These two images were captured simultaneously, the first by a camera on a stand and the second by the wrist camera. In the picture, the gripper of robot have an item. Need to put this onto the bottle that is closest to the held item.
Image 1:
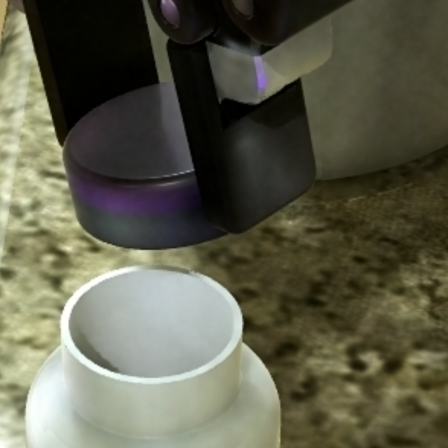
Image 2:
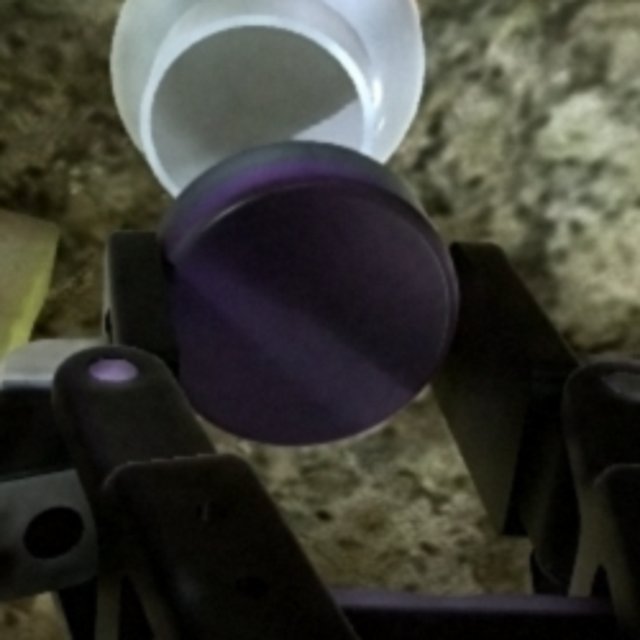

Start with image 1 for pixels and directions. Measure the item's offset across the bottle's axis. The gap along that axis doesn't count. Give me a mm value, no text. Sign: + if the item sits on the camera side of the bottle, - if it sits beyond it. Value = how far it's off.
-13.5
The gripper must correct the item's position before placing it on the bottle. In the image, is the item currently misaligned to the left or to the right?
To the right
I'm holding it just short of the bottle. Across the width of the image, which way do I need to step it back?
To the left.
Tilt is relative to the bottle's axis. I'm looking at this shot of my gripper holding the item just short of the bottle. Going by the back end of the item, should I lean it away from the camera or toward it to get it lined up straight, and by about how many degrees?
Toward the camera, 6°
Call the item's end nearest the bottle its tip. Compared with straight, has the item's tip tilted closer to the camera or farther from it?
Closer to the camera.
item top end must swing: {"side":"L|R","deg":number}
{"side":"R","deg":10}
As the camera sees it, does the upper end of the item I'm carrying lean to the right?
No
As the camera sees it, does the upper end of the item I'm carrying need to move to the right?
Yes
